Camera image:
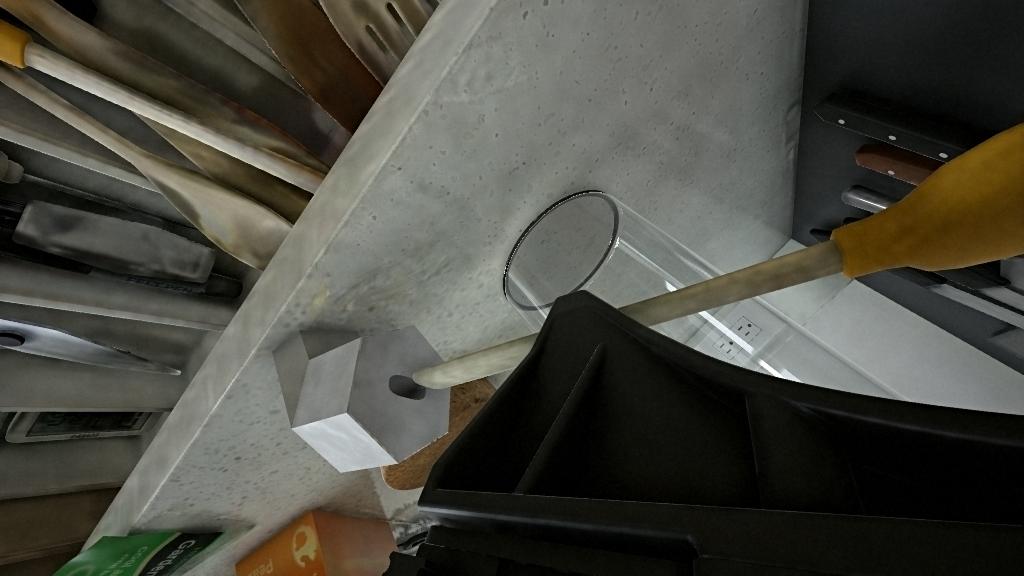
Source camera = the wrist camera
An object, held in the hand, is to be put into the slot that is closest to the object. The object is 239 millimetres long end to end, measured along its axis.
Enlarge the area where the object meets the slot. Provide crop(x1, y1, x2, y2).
crop(370, 300, 560, 490)
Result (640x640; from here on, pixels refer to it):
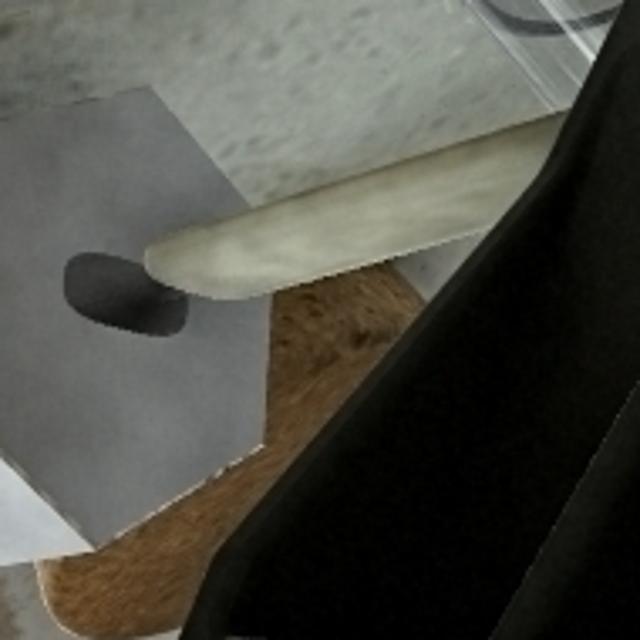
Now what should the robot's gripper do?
It's lined up and straight, so slide it straight in.
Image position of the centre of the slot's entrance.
[128, 295]
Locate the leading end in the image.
[187, 274]
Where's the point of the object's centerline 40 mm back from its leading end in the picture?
[419, 203]
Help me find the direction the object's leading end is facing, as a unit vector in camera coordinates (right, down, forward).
[-0.79, 0.33, 0.52]
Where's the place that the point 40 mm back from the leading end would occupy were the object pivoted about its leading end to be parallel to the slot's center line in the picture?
[424, 201]
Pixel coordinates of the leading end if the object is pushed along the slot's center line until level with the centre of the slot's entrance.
[126, 292]
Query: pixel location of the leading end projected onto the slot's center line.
[188, 276]
